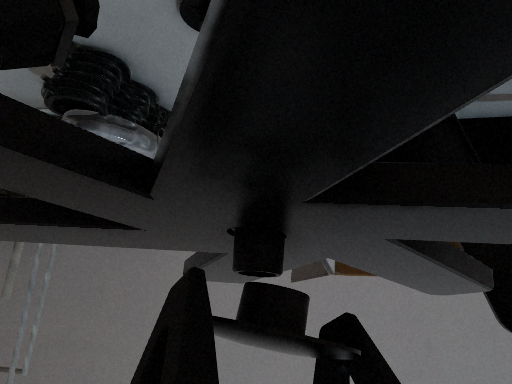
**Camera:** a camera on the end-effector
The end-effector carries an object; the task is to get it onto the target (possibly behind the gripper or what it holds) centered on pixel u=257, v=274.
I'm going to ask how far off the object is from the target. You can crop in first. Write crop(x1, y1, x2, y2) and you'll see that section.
crop(190, 224, 350, 384)
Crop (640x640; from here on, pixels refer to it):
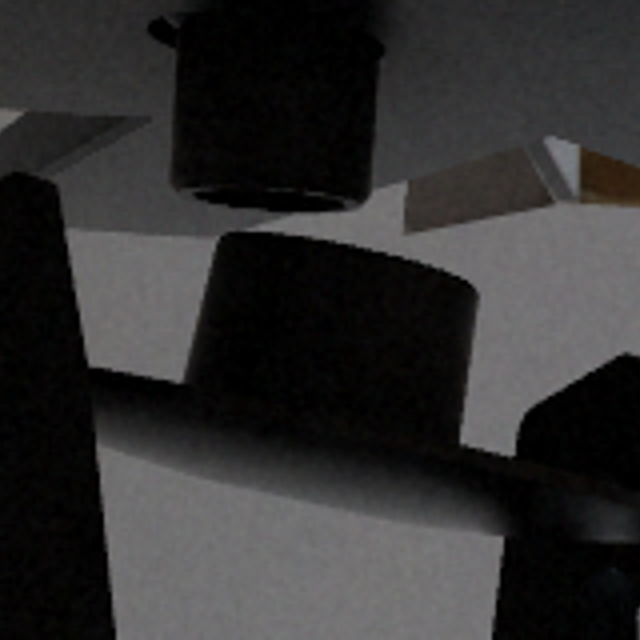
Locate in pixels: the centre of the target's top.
(268, 200)
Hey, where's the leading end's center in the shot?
(348, 263)
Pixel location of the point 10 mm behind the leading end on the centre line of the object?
(321, 405)
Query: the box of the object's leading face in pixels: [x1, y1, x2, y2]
[218, 229, 480, 295]
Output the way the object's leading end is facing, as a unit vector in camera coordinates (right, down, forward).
[0.21, -0.92, 0.32]
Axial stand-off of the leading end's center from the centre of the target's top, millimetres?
4 mm
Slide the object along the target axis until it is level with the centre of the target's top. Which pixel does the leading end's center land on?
(352, 202)
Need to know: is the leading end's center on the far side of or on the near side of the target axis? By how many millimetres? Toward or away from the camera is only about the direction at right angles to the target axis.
Hard to tell from this view: somewhere between 7 mm to the near side and 3 mm to the far side. I'd look again from closer, or from another side.
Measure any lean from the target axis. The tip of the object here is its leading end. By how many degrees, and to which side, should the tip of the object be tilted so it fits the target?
8° to the left
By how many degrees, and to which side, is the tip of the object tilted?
8° to the right
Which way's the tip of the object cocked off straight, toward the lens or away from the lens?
Away
